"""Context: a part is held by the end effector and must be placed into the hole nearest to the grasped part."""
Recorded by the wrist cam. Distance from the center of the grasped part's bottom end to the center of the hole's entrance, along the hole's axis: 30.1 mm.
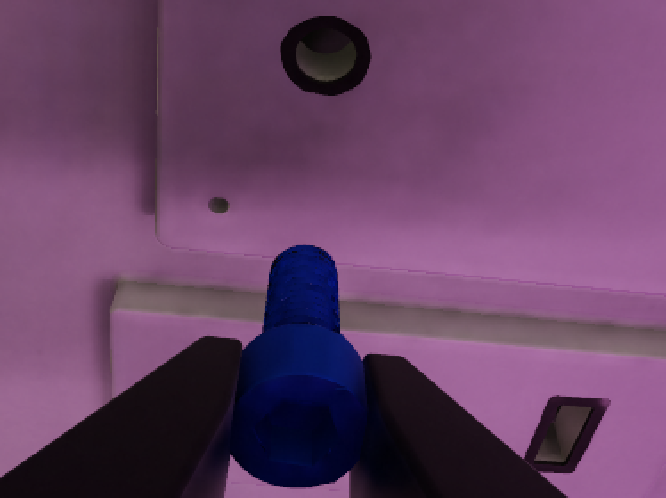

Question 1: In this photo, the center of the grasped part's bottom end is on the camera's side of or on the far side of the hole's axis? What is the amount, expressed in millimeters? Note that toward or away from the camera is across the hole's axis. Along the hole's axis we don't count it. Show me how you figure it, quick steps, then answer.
Leading end at [303, 274], hole at [326, 56]
Gap along the axis ≈ 30.1 mm
Pushed straight in, it lands at [307, 141]
Its miss has a component of 84.5 px away from the camera
Scale that way ≈ 5.86 px/mm
Offset = 84.5 / 5.86 = 14.4 mm
=> far side, 14.4 mm
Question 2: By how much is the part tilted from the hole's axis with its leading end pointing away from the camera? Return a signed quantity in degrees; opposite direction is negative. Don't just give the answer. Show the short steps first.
Leading end at [303, 274]
20 mm back along its center line: [303, 377]
If it were straight, that would be at [299, 409]
The difference has a component of 28.0 px towards the camera
At about 6.64 px/mm, that's 28.0 / 6.64 = 4.2 mm
Its back end leans asin(4.2 / 20) = 12° that way, so its leading end points away from the camera
=> 12
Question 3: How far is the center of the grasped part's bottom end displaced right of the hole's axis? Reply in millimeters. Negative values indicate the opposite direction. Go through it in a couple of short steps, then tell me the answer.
Leading end at [303, 274], hole at [326, 56]
Gap along the axis ≈ 30.1 mm
Pushed straight in, it lands at [307, 141]
Its miss has a component of 16.8 px left
Scale that way ≈ 6.74 px/mm
Offset = 16.8 / 6.74 = 2.5 mm
=> -2.5
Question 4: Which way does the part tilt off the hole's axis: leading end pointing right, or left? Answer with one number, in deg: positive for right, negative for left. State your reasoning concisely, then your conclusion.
Leading end at [303, 274]
20 mm back along its center line: [303, 377]
If it were straight, that would be at [299, 409]
The difference has a component of 4.5 px right
At about 10.07 px/mm, that's 4.5 / 10.07 = 0.4 mm
Its back end leans asin(0.4 / 20) = 1° that way, so its leading end points left
=> -1
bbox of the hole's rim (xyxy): [295, 28, 356, 83]
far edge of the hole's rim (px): [325, 84]
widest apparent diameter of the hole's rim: 62 px
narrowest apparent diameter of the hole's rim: 55 px
